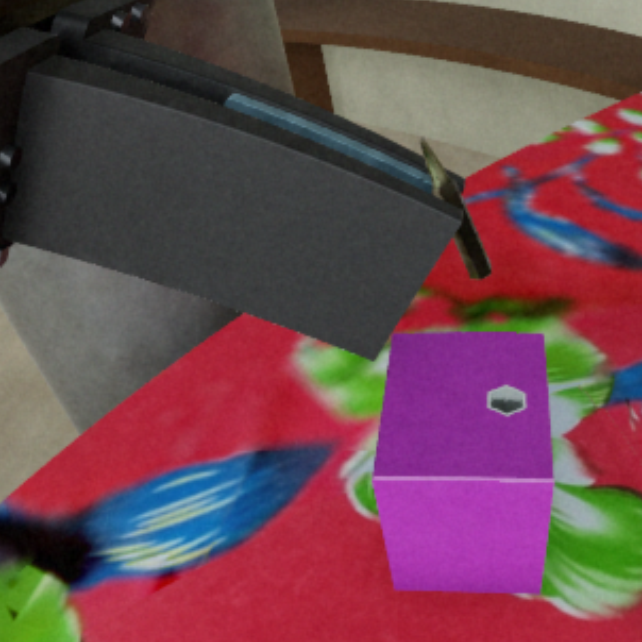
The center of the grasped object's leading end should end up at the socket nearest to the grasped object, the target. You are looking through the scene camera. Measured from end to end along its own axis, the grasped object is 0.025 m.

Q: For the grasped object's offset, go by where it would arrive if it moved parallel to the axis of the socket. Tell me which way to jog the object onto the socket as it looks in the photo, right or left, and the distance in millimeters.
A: Right, 4 millimeters

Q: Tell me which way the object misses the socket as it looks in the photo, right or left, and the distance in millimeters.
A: Left, 4 millimeters

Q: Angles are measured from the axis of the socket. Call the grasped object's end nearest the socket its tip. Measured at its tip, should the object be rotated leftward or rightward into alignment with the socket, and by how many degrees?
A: Leftward, 17.9°

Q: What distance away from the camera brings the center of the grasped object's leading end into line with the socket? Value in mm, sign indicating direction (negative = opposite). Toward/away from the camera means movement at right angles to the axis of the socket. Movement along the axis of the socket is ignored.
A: 2

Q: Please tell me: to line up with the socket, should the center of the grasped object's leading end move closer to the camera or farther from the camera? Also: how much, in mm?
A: farther, 2 mm

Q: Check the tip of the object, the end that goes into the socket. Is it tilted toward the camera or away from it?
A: Toward the camera

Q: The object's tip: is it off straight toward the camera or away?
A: Toward, by 5.7°.

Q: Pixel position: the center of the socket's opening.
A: (506, 400)

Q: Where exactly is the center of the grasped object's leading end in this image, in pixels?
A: (481, 274)

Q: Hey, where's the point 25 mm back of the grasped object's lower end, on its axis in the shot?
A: (421, 139)

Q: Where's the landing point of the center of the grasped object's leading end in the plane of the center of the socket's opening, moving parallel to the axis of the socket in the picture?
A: (486, 408)
